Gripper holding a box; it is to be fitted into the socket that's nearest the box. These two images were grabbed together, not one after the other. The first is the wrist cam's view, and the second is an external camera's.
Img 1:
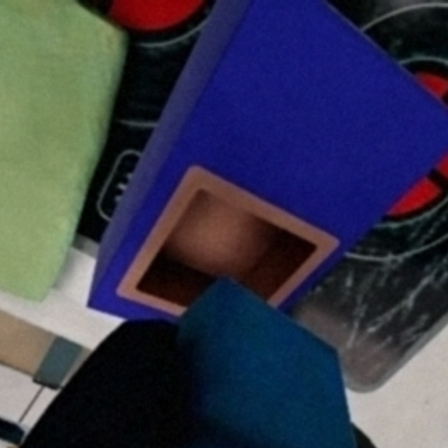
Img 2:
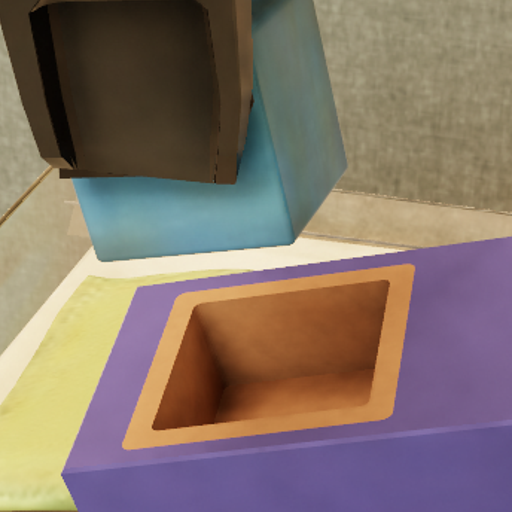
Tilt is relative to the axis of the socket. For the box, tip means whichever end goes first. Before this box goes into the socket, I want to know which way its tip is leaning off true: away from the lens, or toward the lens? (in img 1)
Away from the lens

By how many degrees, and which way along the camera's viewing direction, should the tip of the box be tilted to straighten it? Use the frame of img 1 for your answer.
6° toward the camera

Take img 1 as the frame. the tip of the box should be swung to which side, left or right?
left

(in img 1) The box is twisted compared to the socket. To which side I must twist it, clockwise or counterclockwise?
Counterclockwise

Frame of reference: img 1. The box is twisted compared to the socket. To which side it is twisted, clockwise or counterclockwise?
Clockwise
